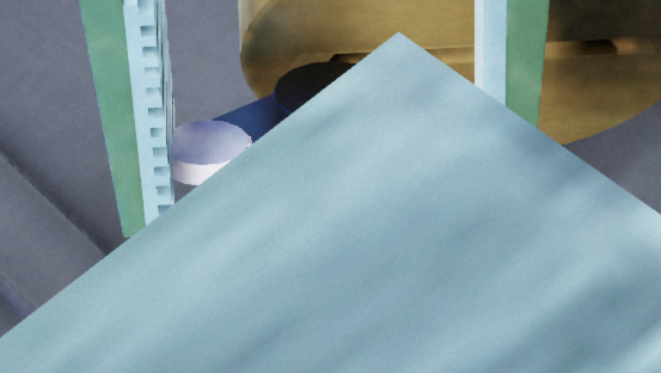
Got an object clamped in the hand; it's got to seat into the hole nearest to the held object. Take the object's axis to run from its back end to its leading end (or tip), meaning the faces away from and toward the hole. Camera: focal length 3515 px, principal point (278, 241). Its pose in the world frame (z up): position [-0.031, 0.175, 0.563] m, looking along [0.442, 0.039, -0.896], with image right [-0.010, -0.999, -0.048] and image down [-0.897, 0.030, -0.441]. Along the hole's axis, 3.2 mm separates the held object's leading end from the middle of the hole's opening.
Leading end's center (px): (333, 65)
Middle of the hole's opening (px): (471, 54)
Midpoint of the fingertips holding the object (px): (323, 164)
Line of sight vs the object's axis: 32.0°
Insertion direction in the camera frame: [-0.04, -0.90, 0.44]
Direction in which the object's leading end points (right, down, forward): [0.08, -0.57, 0.82]
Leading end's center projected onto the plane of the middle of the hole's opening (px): (332, 46)
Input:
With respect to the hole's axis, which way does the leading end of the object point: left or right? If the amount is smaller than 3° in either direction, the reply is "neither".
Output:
Right
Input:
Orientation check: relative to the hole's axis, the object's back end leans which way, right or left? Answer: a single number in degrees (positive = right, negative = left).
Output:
-4.6
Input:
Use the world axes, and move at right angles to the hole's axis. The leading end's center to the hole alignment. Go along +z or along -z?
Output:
-z
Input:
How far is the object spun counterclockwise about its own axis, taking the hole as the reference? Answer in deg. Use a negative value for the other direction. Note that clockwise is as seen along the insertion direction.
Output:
0.0
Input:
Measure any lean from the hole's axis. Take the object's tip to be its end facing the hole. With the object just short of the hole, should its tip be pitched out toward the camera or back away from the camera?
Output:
Out toward the camera
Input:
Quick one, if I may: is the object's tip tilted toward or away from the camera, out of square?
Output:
Away
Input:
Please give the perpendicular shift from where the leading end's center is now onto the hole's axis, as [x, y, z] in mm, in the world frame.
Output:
[0.5, -20.9, -4.5]
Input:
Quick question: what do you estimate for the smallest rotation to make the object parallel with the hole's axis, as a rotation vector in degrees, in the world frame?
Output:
[1, -29, 5]
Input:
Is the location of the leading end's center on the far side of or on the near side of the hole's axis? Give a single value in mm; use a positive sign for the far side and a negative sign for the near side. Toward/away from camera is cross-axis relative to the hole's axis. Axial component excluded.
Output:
-4.8
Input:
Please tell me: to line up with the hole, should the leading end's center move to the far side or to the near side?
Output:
Far side
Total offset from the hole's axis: 21.4 mm
